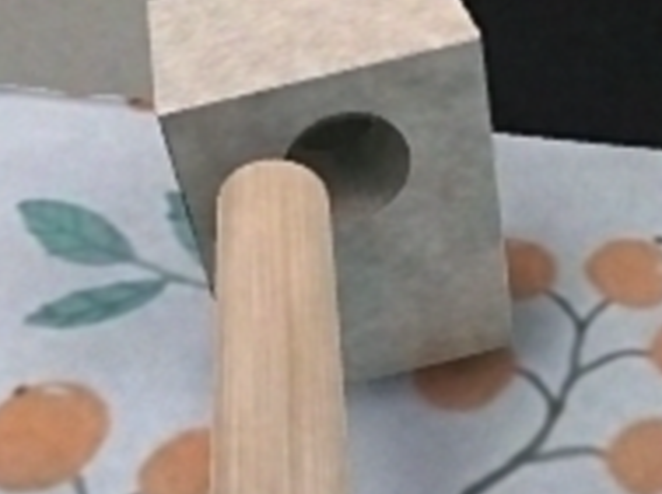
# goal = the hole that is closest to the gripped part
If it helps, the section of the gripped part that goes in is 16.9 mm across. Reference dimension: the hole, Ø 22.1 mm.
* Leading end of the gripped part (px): [273, 200]
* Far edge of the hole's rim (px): [359, 219]
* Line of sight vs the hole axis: 35.1°
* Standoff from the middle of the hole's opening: 16 mm
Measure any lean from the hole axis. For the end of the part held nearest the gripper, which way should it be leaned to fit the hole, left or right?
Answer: right
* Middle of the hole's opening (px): [347, 168]
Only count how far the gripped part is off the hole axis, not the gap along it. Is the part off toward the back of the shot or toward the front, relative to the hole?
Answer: Toward the front
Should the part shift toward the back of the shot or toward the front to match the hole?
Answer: Toward the back
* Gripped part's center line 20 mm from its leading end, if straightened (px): [290, 282]
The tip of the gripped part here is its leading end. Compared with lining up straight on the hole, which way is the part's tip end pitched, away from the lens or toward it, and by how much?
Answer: Toward the lens, 3.0°
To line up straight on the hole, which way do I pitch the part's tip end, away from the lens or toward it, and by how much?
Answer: Away from the lens, 3.0°
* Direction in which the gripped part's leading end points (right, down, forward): [0.00, -0.62, 0.79]
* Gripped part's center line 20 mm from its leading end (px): [275, 291]
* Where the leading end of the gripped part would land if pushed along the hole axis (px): [260, 143]
